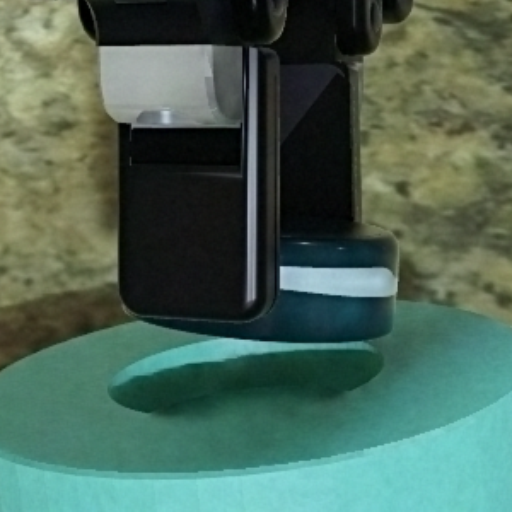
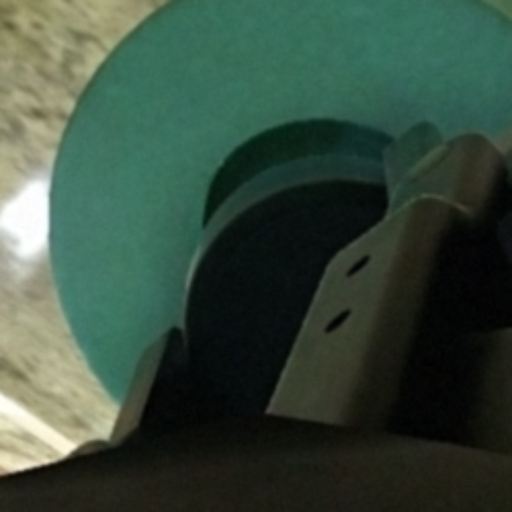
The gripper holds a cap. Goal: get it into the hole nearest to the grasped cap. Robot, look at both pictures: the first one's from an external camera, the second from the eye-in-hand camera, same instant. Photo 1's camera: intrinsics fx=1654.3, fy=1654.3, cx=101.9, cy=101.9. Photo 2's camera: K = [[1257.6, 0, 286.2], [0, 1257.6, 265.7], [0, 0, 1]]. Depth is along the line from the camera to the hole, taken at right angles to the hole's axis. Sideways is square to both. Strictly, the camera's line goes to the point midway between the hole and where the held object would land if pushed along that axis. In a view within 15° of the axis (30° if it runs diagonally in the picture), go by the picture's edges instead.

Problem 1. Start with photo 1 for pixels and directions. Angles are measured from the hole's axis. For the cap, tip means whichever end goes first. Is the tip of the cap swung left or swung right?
It's swung left.

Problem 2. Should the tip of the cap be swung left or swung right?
It should be swung right.

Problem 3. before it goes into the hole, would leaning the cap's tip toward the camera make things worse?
yes

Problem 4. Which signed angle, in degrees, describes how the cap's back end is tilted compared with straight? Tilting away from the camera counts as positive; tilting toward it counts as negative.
+5°

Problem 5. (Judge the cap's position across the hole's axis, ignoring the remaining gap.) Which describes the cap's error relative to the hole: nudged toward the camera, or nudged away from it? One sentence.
It's nudged toward the camera.

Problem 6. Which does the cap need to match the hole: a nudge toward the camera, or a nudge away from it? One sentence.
It needs a nudge away from the camera.

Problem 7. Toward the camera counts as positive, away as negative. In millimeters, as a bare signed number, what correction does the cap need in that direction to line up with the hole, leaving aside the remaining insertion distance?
-0.9

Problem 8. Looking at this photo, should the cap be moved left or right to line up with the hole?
It should be moved left.

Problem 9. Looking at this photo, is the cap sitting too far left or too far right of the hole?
It's sitting too far right.

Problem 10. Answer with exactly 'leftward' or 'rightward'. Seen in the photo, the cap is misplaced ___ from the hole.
rightward
